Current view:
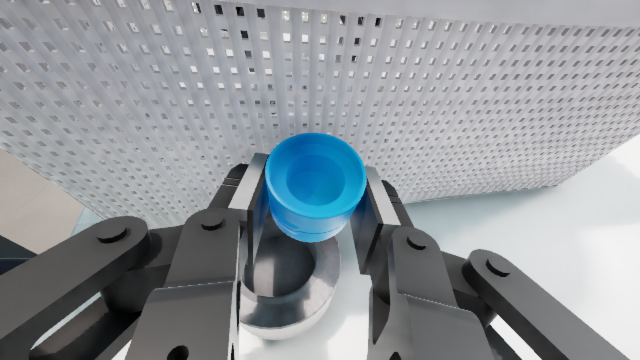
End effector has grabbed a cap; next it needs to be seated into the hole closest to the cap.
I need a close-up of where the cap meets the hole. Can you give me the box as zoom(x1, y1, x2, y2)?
zoom(190, 110, 400, 320)
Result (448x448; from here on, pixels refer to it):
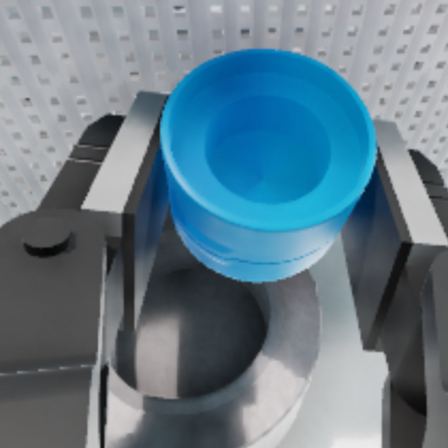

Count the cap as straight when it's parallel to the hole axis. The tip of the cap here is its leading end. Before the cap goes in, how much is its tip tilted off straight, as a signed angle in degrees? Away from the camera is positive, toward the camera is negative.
+7.2°

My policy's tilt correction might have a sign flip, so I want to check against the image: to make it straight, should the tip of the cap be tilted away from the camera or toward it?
The tip should be tilted toward the camera.
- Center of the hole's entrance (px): (187, 311)
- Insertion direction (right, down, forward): [-0.07, 0.64, 0.77]

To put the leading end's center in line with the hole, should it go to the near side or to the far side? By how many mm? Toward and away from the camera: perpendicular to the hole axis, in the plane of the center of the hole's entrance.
11.9 mm to the near side

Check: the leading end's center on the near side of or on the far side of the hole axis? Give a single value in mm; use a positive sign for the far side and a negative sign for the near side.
+11.9
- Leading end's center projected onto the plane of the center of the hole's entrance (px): (254, 256)
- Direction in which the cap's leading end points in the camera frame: [-0.12, 0.54, 0.84]
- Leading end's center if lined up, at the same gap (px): (179, 260)
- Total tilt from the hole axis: 7.5°
